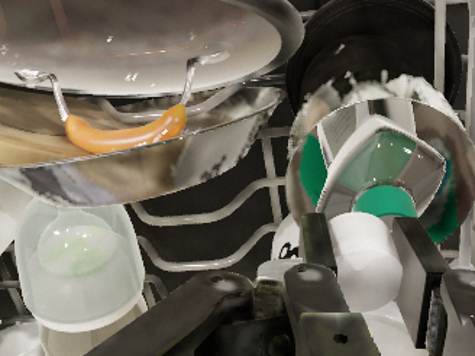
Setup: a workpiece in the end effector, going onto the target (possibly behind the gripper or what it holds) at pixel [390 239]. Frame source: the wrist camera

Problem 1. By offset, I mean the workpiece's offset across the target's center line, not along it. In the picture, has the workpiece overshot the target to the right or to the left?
It has overshot to the left.

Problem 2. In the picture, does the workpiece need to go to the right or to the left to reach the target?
It needs to go to the right.

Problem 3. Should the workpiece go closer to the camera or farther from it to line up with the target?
Farther

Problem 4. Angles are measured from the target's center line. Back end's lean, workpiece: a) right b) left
a
